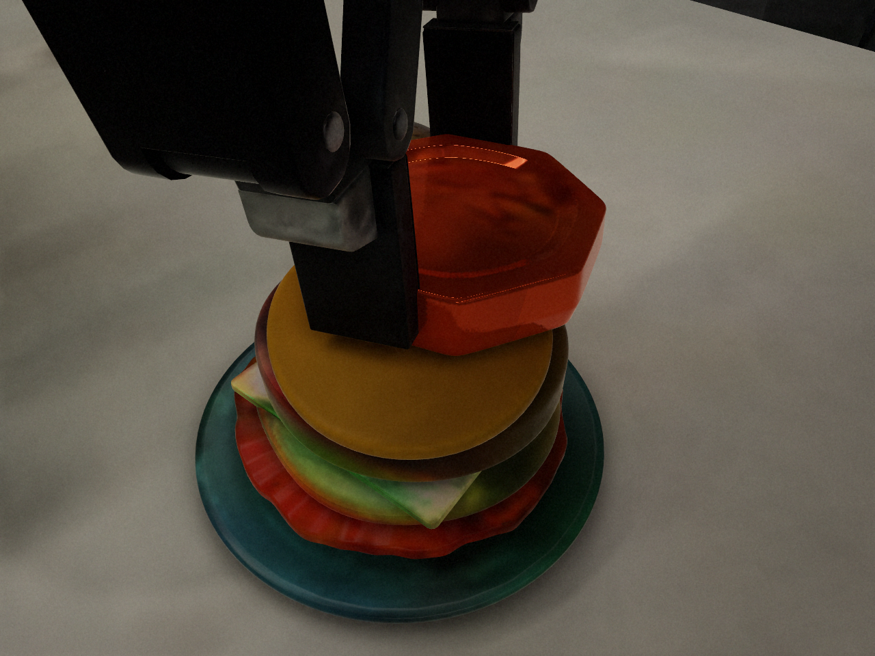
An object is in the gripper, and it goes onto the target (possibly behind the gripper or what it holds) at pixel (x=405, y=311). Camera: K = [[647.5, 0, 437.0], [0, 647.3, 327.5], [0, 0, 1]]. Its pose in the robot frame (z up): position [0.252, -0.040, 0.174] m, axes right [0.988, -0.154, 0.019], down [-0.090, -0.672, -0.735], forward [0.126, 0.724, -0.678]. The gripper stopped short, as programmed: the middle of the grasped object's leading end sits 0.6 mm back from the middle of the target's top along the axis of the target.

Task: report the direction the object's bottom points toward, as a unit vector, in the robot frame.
[0.01, 0.00, -1.00]

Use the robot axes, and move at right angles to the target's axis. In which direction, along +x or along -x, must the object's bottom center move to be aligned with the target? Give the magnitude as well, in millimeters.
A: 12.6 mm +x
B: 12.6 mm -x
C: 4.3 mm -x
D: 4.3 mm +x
B

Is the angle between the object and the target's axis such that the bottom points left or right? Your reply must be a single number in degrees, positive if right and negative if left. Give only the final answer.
0

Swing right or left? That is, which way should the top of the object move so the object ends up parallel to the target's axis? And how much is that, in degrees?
0°

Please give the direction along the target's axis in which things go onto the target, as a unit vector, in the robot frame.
[0.00, 0.00, -1.00]

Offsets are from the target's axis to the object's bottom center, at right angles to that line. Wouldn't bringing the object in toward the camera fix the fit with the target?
Yes

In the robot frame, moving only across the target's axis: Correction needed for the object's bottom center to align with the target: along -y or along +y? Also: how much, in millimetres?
16.3 mm -y

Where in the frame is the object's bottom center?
(451, 258)

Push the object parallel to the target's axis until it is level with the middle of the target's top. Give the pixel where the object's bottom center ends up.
(451, 260)
